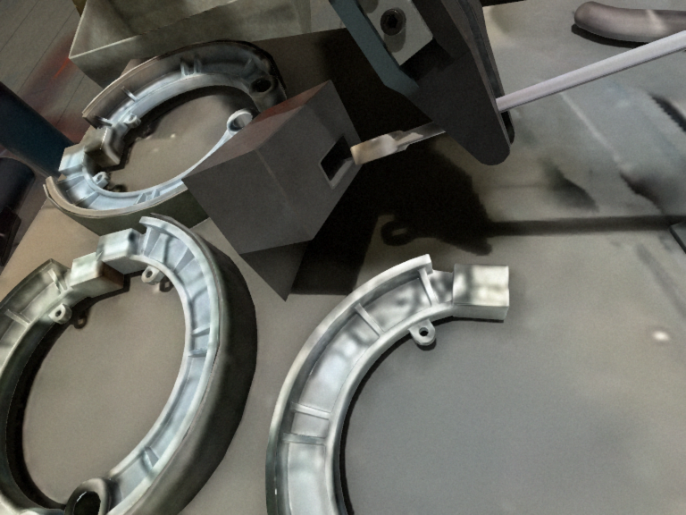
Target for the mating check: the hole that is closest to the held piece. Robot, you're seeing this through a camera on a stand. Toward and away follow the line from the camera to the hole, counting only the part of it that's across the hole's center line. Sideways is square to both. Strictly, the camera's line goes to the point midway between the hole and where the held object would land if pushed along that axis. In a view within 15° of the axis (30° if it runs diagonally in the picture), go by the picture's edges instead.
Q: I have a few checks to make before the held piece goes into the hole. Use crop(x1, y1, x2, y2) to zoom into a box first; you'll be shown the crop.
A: crop(230, 0, 530, 300)
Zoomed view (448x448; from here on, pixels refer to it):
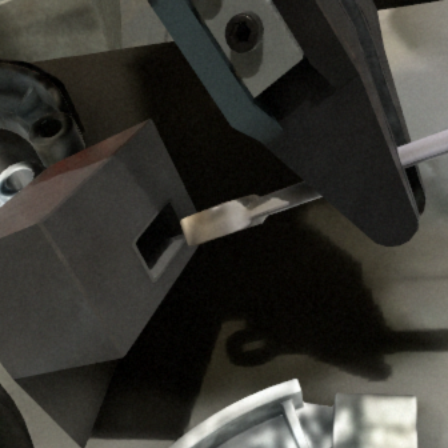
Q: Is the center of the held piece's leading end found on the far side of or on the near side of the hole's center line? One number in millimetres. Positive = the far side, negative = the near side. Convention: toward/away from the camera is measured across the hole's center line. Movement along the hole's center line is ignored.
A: -2.5
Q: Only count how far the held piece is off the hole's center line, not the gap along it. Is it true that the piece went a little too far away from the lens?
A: No
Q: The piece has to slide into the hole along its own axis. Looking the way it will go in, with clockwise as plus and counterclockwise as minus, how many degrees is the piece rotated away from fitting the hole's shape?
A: +21°
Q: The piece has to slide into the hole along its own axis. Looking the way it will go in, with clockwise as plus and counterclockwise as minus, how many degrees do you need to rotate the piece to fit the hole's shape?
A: -21°
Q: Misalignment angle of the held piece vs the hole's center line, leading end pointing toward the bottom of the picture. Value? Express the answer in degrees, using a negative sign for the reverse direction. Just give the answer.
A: +1
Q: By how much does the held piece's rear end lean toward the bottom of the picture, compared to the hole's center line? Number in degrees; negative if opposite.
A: -1
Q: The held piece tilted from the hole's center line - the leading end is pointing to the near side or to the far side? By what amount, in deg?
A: 1 deg to the far side
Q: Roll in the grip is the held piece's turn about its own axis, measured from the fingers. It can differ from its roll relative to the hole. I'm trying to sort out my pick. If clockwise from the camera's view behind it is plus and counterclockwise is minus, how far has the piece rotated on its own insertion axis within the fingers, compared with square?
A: 16°
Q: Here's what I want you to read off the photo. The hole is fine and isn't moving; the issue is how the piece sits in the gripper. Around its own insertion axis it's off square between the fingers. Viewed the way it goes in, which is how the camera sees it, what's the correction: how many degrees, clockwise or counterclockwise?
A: 16 degrees counterclockwise
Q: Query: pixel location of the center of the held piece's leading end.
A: [189, 232]
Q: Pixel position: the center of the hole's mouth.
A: [162, 238]
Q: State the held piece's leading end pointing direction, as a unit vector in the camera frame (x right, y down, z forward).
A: [-0.80, 0.14, 0.58]
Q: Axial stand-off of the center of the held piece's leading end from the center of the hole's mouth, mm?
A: 8.7 mm
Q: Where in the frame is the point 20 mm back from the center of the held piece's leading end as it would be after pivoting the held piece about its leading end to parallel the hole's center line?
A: [273, 205]
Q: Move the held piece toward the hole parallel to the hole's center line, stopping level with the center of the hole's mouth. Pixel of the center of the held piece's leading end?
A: [157, 243]
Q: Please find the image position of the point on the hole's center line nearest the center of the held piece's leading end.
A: [194, 228]
